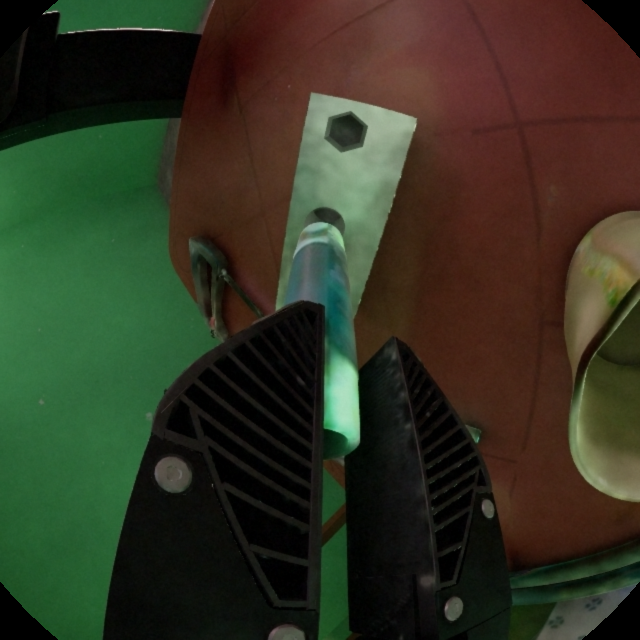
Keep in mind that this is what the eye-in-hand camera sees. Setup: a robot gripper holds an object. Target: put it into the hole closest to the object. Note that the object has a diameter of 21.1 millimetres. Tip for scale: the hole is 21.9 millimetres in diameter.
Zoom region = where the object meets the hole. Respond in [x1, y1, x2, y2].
[220, 160, 400, 340]
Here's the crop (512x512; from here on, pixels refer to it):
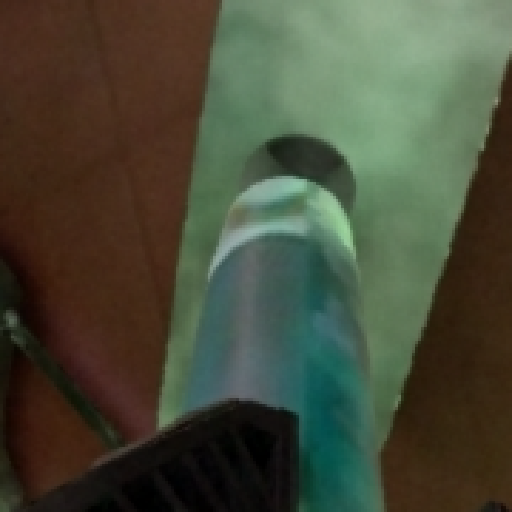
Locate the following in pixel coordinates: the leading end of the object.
(287, 233)
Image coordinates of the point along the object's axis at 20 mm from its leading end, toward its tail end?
(283, 294)
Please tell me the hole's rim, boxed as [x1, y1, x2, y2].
[239, 134, 355, 241]
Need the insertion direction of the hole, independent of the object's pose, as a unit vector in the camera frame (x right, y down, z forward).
[0.09, -0.63, 0.77]
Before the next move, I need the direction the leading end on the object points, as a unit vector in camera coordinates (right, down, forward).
[0.02, -0.65, 0.76]
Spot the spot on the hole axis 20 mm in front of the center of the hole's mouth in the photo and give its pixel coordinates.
(287, 230)
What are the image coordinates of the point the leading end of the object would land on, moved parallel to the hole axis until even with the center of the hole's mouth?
(299, 177)
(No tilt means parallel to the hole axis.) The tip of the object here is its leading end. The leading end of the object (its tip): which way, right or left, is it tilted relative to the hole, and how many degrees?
Left, 4°
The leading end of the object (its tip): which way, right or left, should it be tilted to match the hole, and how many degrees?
Right, 4°
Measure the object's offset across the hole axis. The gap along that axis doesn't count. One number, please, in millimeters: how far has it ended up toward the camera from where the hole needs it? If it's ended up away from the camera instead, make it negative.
+2 mm
